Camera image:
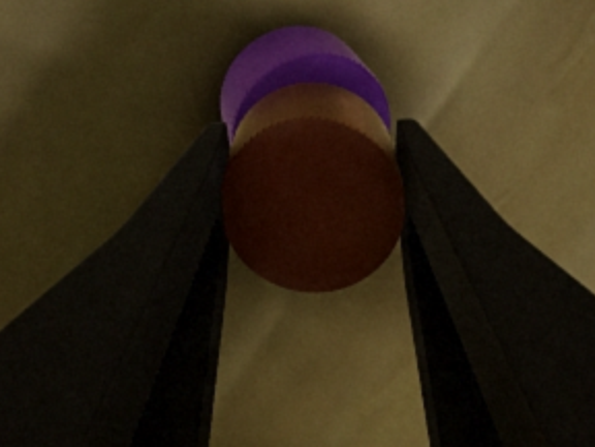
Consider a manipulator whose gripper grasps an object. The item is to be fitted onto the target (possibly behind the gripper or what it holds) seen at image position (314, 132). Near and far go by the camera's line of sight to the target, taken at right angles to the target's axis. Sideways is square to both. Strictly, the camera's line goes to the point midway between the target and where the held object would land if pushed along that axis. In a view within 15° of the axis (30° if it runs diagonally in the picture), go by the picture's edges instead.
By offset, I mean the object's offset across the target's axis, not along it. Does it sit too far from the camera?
Yes.
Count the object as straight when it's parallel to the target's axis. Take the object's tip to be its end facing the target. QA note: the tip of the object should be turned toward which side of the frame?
Left
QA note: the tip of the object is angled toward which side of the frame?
Right
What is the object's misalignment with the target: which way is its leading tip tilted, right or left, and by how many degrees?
Right, 12 degrees
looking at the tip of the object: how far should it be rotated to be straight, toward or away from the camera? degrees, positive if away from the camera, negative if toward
-11°
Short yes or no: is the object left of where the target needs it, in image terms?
Yes
